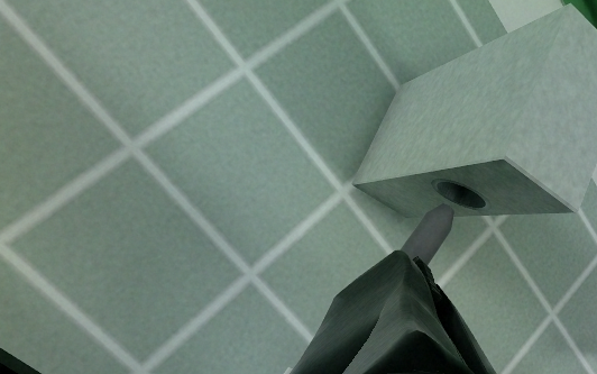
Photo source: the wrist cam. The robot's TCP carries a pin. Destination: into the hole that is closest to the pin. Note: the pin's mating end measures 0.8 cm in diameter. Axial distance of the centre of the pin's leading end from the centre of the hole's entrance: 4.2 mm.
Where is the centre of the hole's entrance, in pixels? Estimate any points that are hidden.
(461, 195)

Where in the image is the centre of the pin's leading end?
(447, 208)

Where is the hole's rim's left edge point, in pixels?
(436, 184)

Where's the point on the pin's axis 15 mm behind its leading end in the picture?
(417, 252)

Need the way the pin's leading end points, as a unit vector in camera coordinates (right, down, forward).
[0.53, -0.76, 0.38]

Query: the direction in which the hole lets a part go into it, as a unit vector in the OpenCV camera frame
[0.40, -0.89, 0.22]

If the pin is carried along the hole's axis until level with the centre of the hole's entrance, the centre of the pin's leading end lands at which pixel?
(453, 194)

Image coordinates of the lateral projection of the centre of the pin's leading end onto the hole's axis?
(454, 209)

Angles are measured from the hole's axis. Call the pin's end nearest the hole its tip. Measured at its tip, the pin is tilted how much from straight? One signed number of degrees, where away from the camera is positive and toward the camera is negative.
+11°

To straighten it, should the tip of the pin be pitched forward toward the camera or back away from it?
The tip should be pitched forward toward the camera.

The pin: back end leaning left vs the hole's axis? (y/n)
Yes

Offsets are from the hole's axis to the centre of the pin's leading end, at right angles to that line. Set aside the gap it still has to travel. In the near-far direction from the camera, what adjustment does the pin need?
Move it nearer the camera.

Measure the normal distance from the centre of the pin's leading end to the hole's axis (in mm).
2.5 mm
